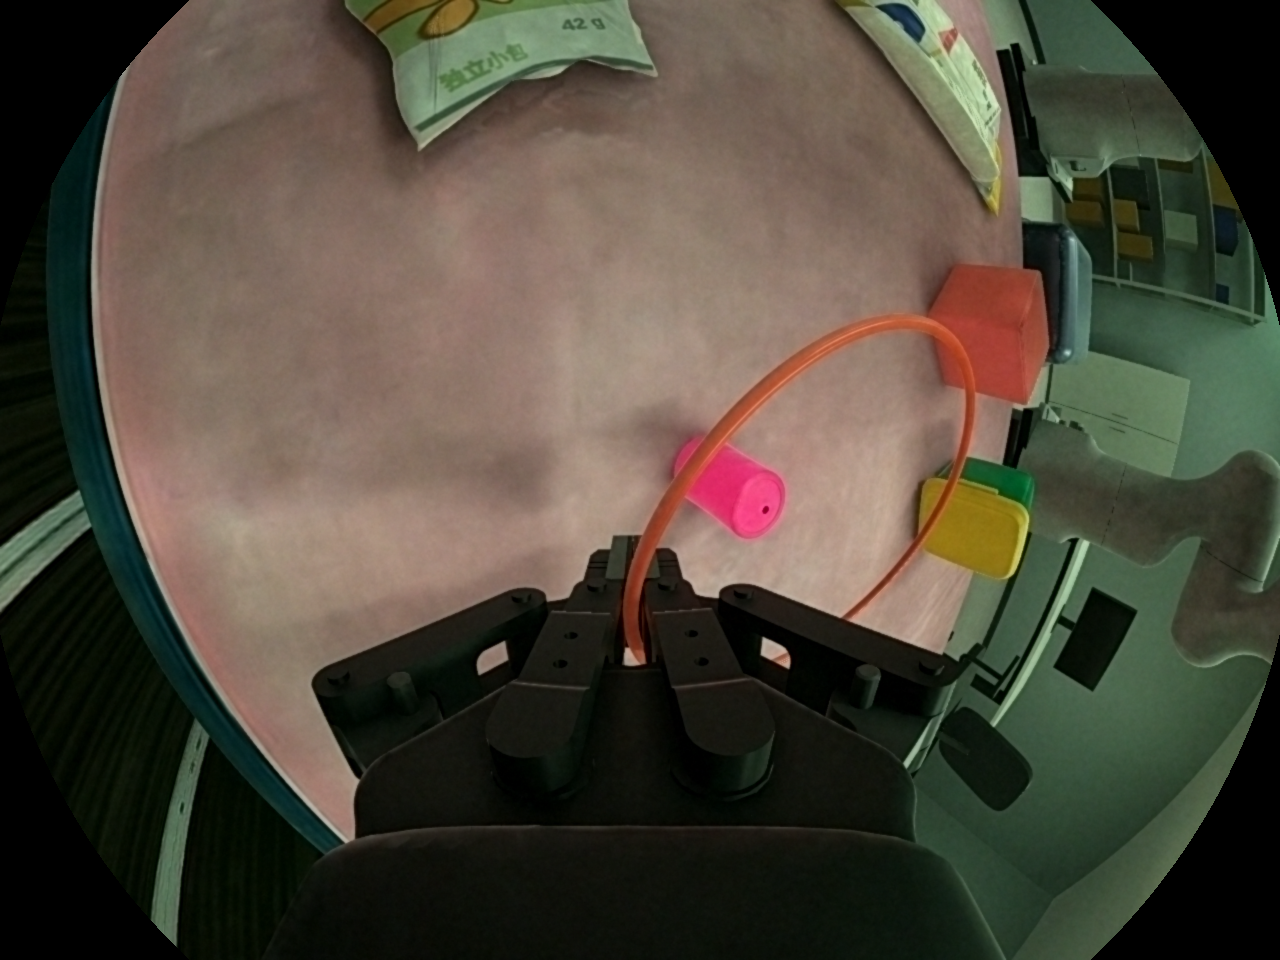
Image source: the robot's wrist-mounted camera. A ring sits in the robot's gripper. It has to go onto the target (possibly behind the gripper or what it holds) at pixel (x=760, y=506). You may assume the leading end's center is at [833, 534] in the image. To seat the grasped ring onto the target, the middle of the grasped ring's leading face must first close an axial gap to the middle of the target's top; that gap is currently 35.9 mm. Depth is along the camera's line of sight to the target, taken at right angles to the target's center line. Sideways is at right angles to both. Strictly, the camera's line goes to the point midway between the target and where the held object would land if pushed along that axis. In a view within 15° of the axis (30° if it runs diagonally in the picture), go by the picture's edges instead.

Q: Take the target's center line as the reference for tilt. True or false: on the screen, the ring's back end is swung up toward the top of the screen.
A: False
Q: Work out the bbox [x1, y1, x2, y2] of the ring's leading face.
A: [622, 312, 968, 679]
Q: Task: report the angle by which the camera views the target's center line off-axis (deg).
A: 48°
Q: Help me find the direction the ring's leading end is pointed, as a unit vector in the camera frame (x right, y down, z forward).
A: [-0.39, -0.55, 0.74]
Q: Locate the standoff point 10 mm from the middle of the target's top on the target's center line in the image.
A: [777, 516]
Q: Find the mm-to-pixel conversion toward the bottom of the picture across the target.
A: 2.6
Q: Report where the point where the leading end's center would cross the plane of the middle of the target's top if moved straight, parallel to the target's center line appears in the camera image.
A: [762, 496]
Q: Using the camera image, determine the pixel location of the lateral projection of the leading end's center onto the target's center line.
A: [829, 545]
